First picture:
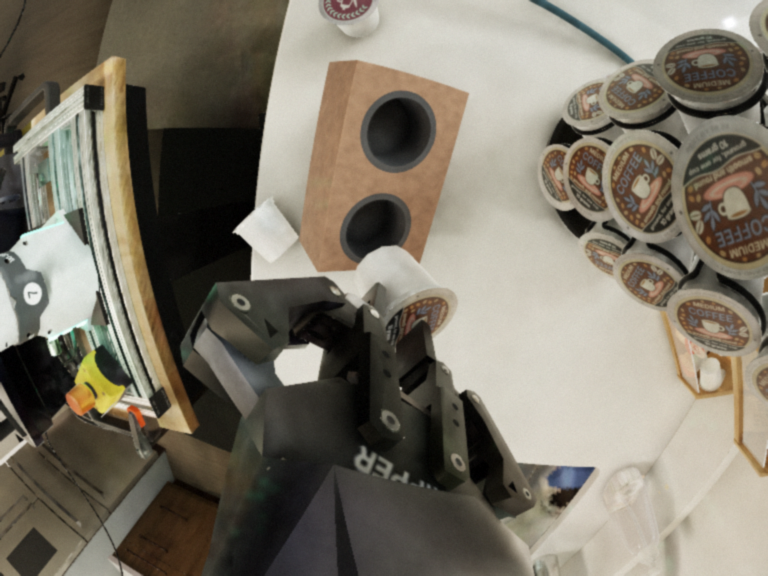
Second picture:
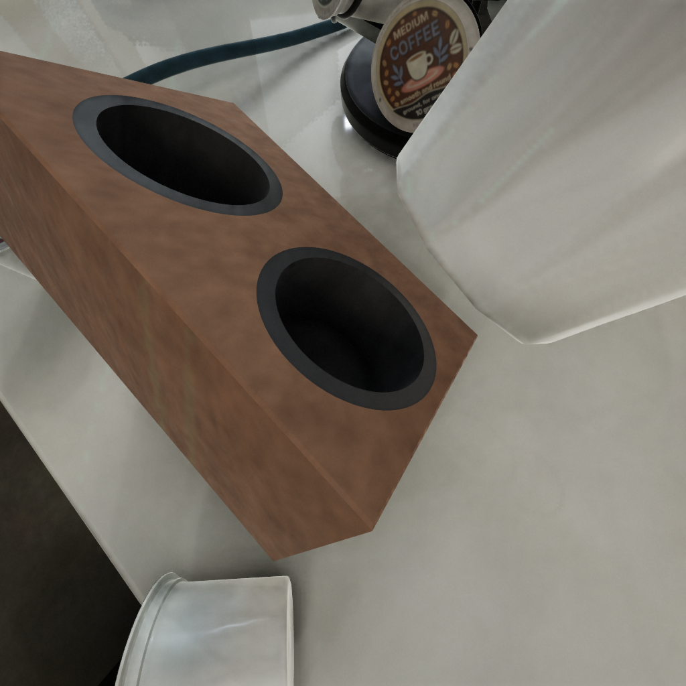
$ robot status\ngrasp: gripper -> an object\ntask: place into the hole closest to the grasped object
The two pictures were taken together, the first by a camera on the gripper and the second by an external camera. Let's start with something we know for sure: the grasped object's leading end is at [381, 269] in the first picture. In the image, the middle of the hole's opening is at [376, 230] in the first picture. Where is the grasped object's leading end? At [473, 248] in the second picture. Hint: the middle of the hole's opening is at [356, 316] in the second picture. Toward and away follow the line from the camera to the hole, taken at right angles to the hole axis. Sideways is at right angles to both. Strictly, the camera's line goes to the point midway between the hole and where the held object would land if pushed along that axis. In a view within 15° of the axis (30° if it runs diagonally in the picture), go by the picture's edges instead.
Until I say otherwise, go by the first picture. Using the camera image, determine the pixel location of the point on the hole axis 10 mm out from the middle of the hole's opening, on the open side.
[383, 236]
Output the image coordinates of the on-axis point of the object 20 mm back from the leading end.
[396, 291]
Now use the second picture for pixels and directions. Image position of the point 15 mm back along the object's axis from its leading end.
[573, 172]
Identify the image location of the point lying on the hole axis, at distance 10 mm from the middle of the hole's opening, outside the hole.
[377, 291]
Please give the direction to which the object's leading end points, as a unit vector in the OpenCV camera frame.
[-0.59, 0.47, 0.66]
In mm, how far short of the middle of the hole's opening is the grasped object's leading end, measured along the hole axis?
34.9 mm
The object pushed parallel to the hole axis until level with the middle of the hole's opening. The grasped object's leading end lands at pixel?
[362, 362]
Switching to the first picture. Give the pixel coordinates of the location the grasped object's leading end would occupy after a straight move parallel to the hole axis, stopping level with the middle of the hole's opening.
[359, 243]
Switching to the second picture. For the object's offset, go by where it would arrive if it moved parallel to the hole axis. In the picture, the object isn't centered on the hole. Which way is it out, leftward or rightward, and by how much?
Rightward, 8.8 mm
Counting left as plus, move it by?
8.8 mm
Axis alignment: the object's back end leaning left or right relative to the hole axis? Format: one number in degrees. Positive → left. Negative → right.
-9
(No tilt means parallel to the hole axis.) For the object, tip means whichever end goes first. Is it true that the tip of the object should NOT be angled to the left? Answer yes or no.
yes
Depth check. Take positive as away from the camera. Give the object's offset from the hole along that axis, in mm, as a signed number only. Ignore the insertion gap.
-12.3
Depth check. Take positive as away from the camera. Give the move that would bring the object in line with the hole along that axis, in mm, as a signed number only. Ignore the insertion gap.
+12.3
